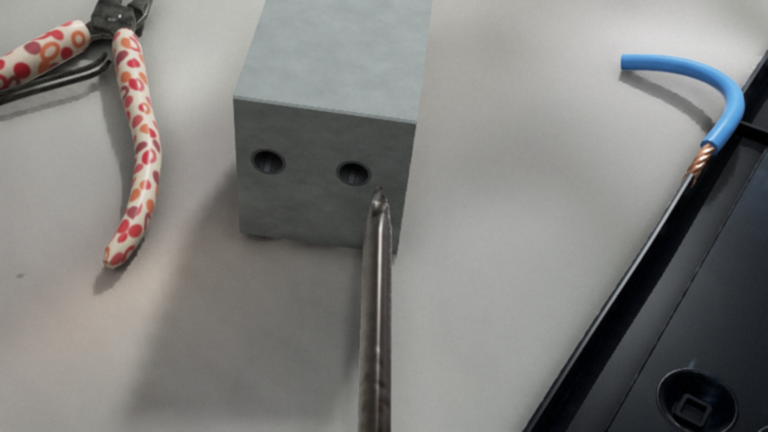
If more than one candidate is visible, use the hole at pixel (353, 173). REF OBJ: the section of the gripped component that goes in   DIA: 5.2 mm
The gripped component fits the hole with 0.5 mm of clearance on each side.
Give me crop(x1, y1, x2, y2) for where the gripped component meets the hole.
crop(330, 50, 570, 290)
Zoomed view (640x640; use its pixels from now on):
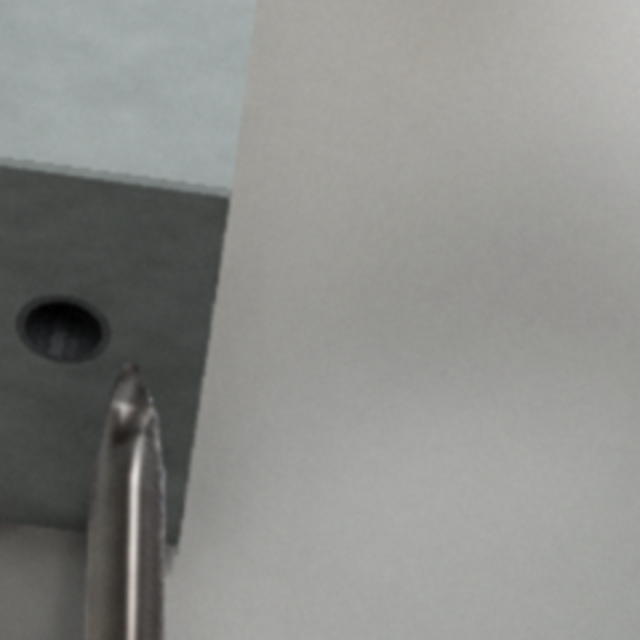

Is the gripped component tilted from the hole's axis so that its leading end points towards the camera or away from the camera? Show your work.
If it were straight, the gripped component would be seen about 46° from end-on
It's seen about 42° from end-on
Its tail end leans 46 - 42 = 4° towards the camera, so its leading end points away from the camera
Final answer: Away

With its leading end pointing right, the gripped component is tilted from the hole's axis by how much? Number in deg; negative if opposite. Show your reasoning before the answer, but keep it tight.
Leading end at (130, 369)
20 mm back along its center line: (126, 567)
If it were straight, that would be at (96, 579)
The difference has a component of 27.6 px right
At about 14.82 px/mm, that's 27.6 / 14.82 = 1.9 mm
Its tail end leans asin(1.9 / 20) = 5° that way, so its leading end points left
Final answer: -5

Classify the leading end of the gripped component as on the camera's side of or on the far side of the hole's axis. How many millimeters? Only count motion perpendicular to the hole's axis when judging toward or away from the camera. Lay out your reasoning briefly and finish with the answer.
Leading end at (130, 369), hole at (63, 329)
Gap along the axis ≈ 11.2 mm
Pushed straight in, it lands at (146, 264)
Its miss has a component of 78.4 px towards the camera
Scale that way ≈ 9.22 px/mm
Offset = 78.4 / 9.22 = 8.5 mm
Final answer: 8.5 mm to the camera's side

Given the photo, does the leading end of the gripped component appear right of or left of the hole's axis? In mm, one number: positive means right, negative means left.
5.5

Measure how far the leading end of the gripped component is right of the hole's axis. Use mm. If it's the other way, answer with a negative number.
5.5

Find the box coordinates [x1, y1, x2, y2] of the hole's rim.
[24, 301, 102, 357]

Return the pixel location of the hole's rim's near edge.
(67, 301)

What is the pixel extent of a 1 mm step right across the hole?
12.7

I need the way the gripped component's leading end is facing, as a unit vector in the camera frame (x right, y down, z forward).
[0.01, -0.69, 0.73]

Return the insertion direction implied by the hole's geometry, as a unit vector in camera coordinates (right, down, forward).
[0.11, -0.73, 0.67]
